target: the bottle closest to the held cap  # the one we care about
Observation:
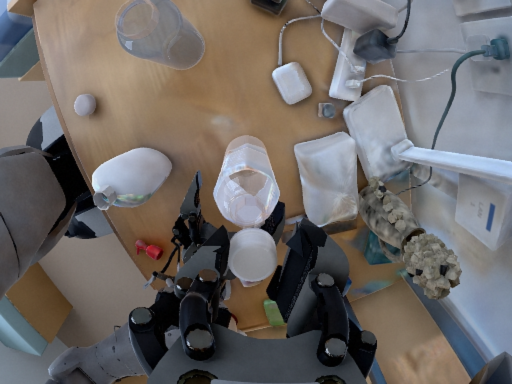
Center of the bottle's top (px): x=250, y=217
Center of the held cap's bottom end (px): x=252, y=248
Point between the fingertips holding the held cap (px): x=253, y=241
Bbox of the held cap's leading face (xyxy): [228, 227, 275, 267]
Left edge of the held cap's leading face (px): x=228, y=249
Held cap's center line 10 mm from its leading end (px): x=252, y=256
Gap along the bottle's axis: 35.3 mm
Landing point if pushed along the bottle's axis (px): x=250, y=221

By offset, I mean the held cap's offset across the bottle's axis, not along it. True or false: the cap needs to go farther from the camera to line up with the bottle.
False

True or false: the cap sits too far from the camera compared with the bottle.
True
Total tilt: 5 deg
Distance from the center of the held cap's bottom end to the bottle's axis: 3.2 mm
